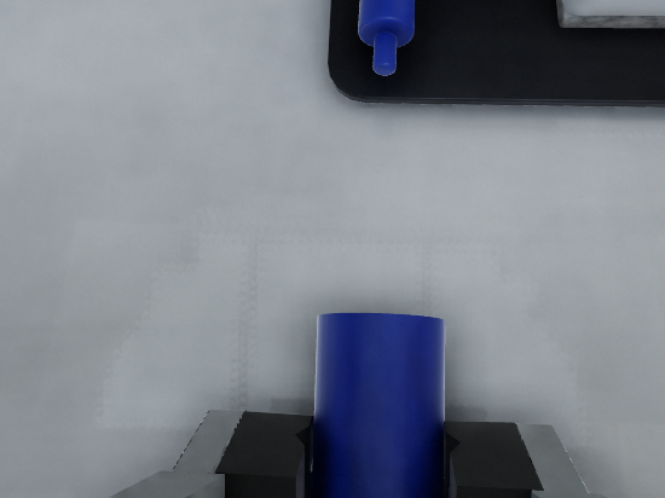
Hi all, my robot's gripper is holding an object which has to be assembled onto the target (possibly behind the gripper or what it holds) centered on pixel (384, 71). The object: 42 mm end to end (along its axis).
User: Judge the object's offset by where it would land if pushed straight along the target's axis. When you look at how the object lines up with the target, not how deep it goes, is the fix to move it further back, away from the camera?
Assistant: Yes

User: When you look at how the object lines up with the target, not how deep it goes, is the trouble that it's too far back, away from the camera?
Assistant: No

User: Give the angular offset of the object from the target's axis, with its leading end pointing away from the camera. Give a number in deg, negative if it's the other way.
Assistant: -1

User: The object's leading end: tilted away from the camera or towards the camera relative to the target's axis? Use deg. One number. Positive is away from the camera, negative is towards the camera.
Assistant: -1

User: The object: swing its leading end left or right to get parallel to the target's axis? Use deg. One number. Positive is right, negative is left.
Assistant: 0

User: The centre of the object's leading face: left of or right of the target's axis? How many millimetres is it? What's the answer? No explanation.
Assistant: Right, 0.4 mm

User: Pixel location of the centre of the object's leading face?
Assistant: (380,318)

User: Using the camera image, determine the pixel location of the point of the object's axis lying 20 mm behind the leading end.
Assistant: (377,469)

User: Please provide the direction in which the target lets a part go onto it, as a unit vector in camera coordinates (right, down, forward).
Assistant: [0.04, -0.93, 0.36]

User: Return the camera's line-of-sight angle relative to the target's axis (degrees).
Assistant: 61°

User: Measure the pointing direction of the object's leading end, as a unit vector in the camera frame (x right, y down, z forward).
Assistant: [0.04, -0.94, 0.35]

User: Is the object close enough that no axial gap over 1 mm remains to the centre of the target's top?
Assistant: No

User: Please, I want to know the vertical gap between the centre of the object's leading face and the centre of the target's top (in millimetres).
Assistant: 46.0 mm

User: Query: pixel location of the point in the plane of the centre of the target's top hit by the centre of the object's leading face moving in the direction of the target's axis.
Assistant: (386,50)
